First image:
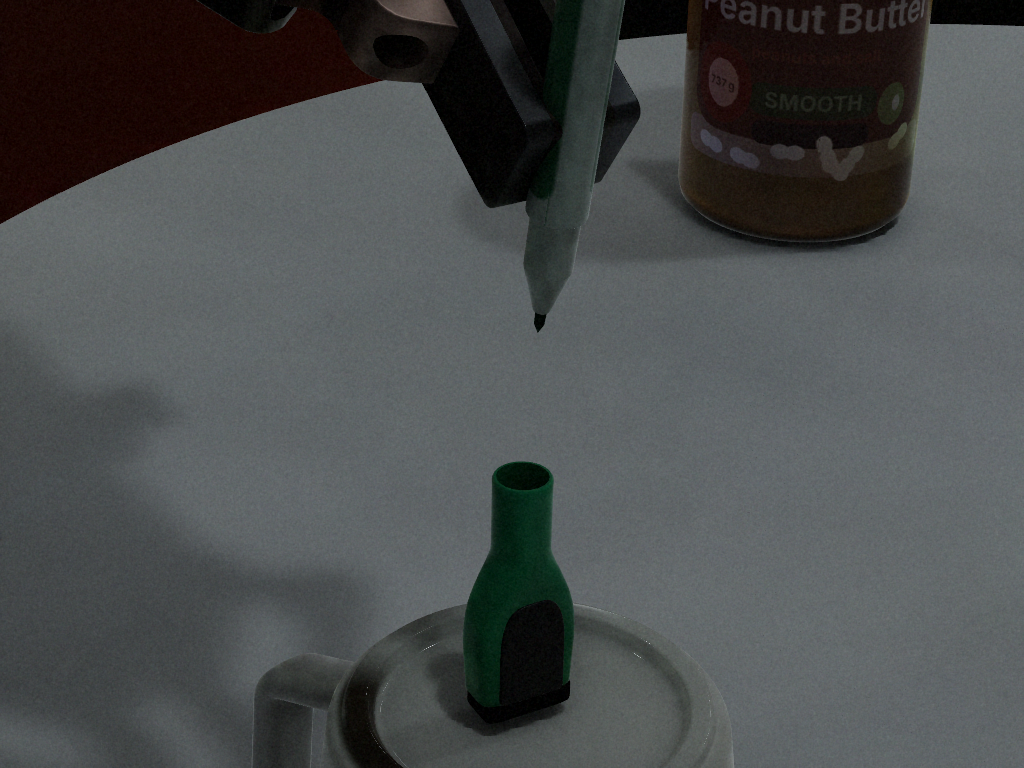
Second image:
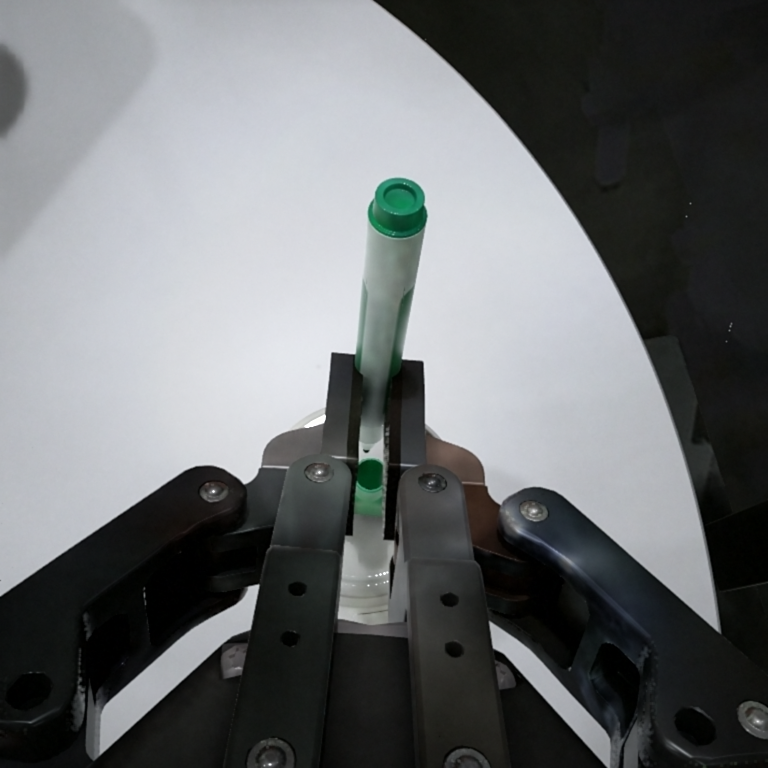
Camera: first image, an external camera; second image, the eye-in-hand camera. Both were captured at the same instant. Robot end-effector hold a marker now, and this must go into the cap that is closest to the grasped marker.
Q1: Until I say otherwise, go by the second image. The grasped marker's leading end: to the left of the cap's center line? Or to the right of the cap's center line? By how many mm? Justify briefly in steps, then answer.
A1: Bottom at (365, 453), cap at (370, 474)
Gap along the axis ≈ 27.3 mm
Pushed straight in, it lands at (363, 474)
Its miss has a component of 7.8 px left
Scale that way ≈ 3.32 px/mm
Offset = 7.8 / 3.32 = 2.3 mm
Final answer: 2.3 mm left
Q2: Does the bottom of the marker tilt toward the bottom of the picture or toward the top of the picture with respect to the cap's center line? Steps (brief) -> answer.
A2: Bottom at (365, 453)
50 mm back along its center line: (378, 354)
If it were straight, that would be at (373, 398)
The difference has a component of 45.4 px toward the top of the picture
At about 4.38 px/mm, that's 45.4 / 4.38 = 10.4 mm
Its back end leans asin(10.4 / 50) = 12° that way, so its bottom points toward the bottom of the picture
Final answer: down
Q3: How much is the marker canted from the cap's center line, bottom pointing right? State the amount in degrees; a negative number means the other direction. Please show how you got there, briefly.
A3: Bottom at (365, 453)
50 mm back along its center line: (378, 354)
If it were straight, that would be at (373, 398)
The difference has a component of 5.9 px right
At about 4.62 px/mm, that's 5.9 / 4.62 = 1.3 mm
Its back end leans asin(1.3 / 50) = 1° that way, so its bottom points left
Final answer: -1
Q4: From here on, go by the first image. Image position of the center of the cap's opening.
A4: (522, 476)
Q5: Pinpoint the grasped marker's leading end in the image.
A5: (537, 333)
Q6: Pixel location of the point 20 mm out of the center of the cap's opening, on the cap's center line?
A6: (525, 375)
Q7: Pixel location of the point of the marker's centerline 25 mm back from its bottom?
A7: (557, 211)
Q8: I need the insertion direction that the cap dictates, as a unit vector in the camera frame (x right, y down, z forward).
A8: [-0.02, 0.88, 0.48]
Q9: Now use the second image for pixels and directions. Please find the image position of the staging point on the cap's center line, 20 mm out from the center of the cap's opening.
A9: (373, 459)
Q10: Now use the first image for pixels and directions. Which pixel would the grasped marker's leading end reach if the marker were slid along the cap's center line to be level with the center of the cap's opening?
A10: (533, 472)
